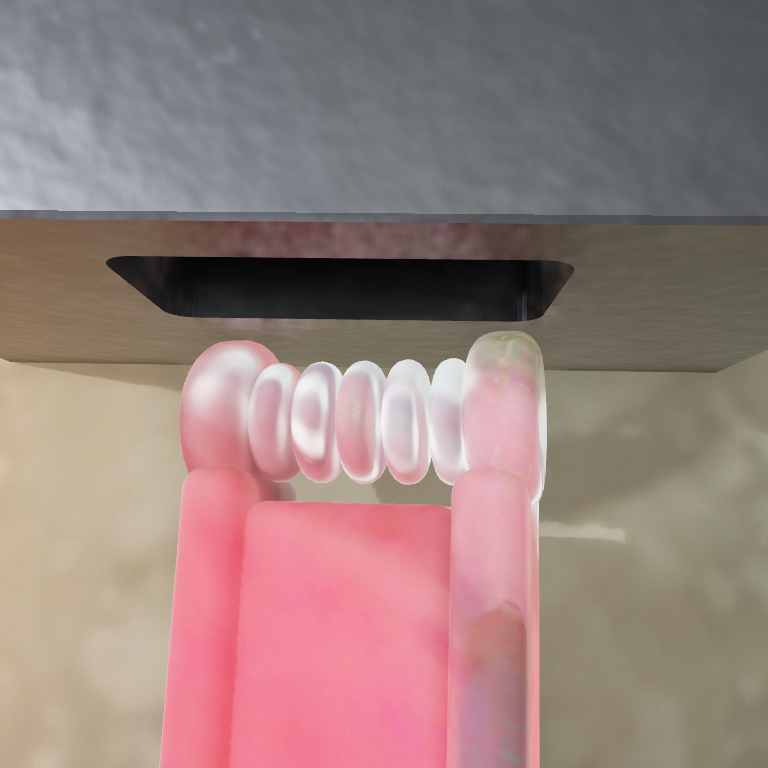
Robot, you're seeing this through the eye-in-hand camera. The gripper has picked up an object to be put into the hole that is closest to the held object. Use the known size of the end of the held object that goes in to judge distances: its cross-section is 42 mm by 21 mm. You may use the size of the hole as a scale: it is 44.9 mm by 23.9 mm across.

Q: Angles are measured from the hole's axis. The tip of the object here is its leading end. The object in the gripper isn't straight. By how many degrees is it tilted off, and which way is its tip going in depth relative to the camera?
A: 2°, tip away from the camera

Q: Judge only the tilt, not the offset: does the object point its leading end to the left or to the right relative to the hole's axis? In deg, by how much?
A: 1° right

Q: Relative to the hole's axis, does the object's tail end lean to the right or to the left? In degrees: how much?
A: 1° left

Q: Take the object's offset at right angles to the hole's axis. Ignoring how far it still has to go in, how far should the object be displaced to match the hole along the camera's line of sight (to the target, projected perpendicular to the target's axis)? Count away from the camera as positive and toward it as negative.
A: -14.4 mm

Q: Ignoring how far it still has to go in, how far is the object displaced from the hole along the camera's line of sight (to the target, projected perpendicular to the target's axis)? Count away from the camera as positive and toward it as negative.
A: +14.4 mm

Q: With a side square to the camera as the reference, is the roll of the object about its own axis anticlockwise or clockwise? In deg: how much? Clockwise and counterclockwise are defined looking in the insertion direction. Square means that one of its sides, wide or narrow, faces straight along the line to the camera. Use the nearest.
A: 17° anticlockwise

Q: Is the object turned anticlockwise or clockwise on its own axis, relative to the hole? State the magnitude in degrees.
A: 14° anticlockwise

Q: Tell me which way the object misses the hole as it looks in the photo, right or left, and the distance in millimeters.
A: Right, 3.0 millimeters

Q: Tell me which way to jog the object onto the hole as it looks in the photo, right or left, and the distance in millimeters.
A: Left, 3.0 millimeters

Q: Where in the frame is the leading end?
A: [370, 338]

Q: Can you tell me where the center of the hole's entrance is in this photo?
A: [345, 293]

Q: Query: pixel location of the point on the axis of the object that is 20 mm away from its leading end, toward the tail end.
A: [364, 500]

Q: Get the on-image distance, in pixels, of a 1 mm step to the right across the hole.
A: 9.4

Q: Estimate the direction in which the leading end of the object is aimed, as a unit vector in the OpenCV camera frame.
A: [0.04, -0.98, 0.19]

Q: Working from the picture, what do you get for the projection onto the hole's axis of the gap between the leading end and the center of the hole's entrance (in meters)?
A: 0.0018

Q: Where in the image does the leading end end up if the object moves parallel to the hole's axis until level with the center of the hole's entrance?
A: [370, 324]

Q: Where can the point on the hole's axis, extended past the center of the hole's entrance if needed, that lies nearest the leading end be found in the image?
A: [345, 309]

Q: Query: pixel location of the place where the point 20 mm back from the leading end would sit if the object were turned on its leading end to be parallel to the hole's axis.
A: [366, 500]
